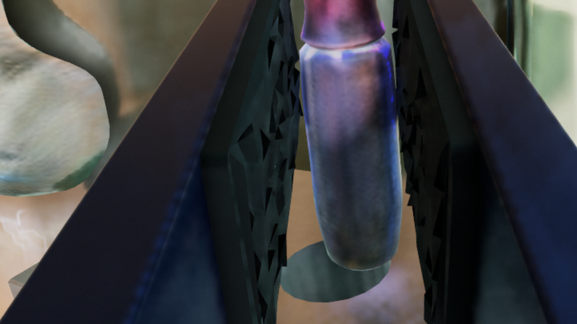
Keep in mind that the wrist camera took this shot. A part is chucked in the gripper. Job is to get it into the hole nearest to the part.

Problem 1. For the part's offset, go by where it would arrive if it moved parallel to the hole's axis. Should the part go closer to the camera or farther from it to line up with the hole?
Farther
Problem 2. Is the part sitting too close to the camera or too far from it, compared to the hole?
Too close
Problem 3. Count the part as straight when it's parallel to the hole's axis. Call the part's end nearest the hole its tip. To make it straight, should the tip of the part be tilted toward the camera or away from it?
The tip should be tilted 5° toward the camera.
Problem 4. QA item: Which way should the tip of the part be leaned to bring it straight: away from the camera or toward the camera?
The tip should be leaned 5° toward the camera.
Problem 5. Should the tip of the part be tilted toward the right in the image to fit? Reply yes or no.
yes
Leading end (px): (363, 253)
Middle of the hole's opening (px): (334, 267)
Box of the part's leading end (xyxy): [327, 232, 398, 275]
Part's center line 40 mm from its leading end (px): (343, 31)
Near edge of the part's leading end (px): (367, 275)
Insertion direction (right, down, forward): [0.14, 0.94, 0.30]
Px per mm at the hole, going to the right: 5.6
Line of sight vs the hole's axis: 58°
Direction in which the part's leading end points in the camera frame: [0.09, 0.92, 0.38]
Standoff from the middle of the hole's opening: 3.1 mm
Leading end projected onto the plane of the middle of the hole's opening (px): (365, 268)
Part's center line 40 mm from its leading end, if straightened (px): (328, 28)
